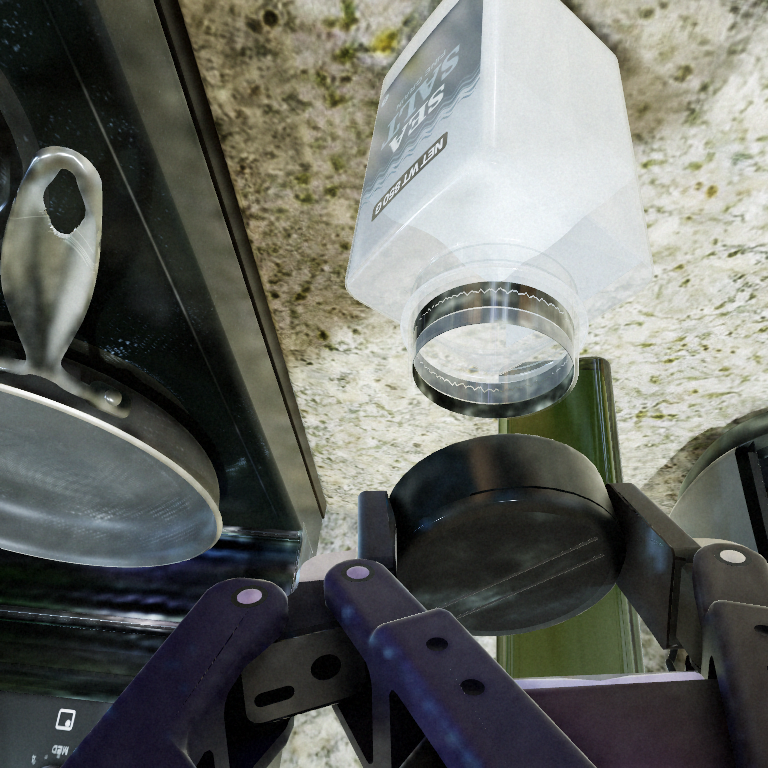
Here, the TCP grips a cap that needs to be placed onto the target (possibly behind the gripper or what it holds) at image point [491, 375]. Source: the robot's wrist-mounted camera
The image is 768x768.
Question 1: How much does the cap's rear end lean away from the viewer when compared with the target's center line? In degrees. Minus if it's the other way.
-14
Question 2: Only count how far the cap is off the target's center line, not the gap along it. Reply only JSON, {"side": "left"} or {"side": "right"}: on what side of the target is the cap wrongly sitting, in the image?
{"side": "right"}
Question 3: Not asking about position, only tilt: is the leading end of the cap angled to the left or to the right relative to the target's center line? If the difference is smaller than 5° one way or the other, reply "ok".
Left
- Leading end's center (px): (493, 510)
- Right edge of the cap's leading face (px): (603, 500)
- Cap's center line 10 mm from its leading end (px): (500, 543)
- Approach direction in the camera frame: [0.11, -0.81, 0.57]
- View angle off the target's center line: 54°
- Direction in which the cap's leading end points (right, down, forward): [-0.04, -0.64, 0.76]
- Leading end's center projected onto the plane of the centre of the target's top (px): (495, 374)
